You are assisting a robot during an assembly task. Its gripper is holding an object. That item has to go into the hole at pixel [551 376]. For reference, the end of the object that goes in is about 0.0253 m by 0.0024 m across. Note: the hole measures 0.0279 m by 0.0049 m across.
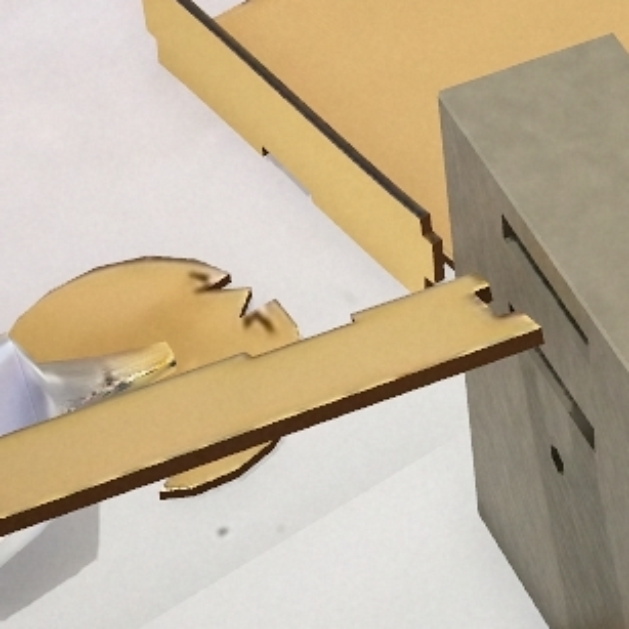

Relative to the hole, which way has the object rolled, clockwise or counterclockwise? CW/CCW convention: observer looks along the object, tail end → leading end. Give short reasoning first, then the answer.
Across its leading end, its midline runs from [509, 298] to [512, 314]
Matched to the hole, that would run from [510, 300] to [511, 313]
So it's rolled about 22° counterclockwise
Answer: counterclockwise

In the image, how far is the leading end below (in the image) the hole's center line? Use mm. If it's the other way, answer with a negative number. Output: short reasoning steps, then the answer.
Leading end at [510, 306], hole at [551, 376]
Gap along the axis ≈ 3.7 mm
Pushed straight in, it lands at [535, 297]
Its miss has a component of 79.2 px toward the top of the picture
Scale that way ≈ 7.31 px/mm
Offset = 79.2 / 7.31 = 10.8 mm
Answer: -10.8

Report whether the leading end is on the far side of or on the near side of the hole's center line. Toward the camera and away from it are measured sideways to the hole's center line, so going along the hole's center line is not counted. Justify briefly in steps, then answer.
Leading end at [510, 306], hole at [551, 376]
Gap along the axis ≈ 3.7 mm
Pushed straight in, it lands at [535, 297]
Its miss has a component of 11.5 px to the near side
Scale that way ≈ 1.94 px/mm
Offset = 11.5 / 1.94 = 5.9 mm
Answer: near side
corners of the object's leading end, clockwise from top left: [475, 271], [544, 326], [547, 342], [478, 287]
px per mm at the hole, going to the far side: 1.9
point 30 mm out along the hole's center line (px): [349, 449]
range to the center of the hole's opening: 47.8 cm
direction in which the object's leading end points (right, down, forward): [0.90, -0.32, 0.31]
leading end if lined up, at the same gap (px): [527, 385]
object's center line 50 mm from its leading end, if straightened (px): [164, 430]
